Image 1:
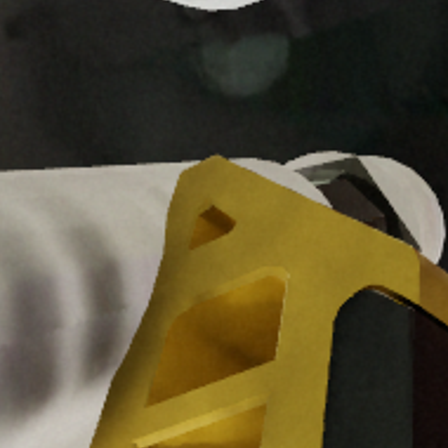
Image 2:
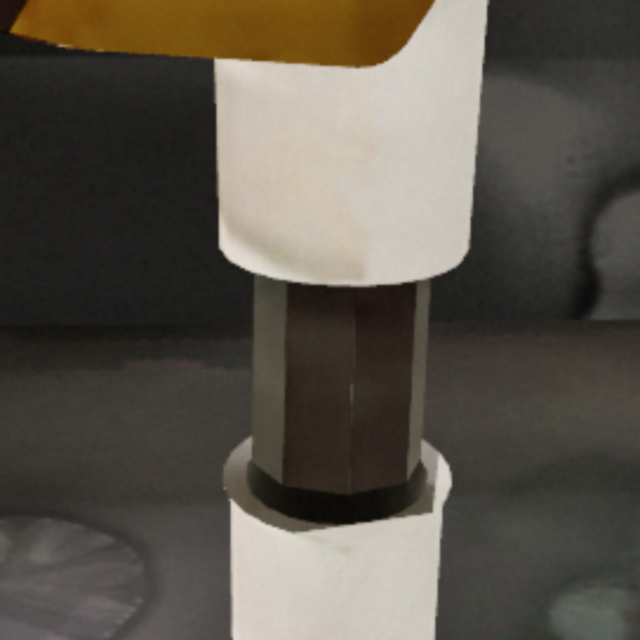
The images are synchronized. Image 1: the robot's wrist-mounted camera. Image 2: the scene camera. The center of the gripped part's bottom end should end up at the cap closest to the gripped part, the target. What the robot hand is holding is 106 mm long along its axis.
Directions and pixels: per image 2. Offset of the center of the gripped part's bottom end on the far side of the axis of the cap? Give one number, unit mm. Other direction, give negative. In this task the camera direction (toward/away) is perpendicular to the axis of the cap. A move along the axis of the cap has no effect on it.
0.0
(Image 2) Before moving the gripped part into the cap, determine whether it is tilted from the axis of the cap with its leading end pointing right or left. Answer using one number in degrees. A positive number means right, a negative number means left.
1
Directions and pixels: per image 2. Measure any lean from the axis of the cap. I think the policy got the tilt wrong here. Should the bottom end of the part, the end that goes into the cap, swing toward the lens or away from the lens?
away
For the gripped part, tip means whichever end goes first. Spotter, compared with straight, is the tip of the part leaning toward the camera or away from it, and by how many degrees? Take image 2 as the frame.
Toward the camera, 9°
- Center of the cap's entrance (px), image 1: (330, 242)
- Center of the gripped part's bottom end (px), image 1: (327, 243)
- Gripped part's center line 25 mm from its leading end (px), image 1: (243, 268)
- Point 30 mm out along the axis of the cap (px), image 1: (265, 259)
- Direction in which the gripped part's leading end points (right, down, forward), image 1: [0.50, -0.03, 0.86]
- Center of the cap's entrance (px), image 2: (336, 475)
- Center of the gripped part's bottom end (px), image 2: (336, 460)
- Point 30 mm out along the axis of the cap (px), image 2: (346, 206)
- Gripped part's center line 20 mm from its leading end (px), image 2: (341, 272)
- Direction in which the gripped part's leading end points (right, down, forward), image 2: [-0.03, 0.91, 0.42]
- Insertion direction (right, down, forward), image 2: [-0.04, 0.83, 0.55]
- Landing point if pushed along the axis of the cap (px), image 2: (336, 475)
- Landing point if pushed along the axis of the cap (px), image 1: (330, 242)
